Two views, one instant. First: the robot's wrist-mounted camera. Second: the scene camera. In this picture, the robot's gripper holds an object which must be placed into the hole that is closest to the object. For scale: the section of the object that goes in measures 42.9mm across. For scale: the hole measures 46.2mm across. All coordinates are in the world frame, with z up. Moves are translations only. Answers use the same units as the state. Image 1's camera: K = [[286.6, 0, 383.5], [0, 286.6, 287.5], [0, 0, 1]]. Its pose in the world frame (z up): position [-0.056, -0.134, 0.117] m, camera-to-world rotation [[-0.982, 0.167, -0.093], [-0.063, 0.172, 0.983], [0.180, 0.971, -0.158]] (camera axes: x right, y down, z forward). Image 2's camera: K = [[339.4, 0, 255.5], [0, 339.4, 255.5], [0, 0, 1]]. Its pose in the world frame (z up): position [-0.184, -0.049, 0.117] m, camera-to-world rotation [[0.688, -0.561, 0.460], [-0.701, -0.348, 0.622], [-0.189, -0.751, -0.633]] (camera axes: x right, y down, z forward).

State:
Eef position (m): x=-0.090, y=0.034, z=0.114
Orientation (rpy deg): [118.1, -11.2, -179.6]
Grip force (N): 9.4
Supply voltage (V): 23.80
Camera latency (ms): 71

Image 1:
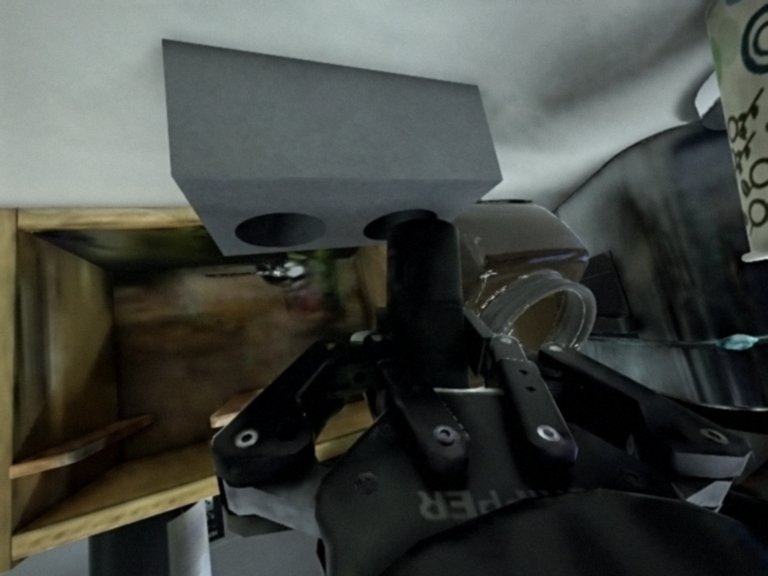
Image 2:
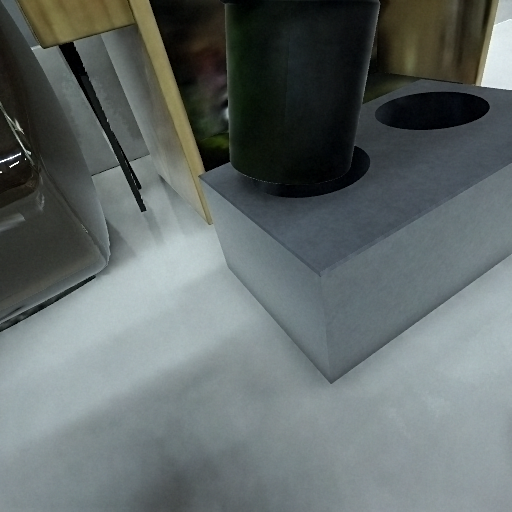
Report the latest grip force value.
9.4 N
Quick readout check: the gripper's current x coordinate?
-0.090 m
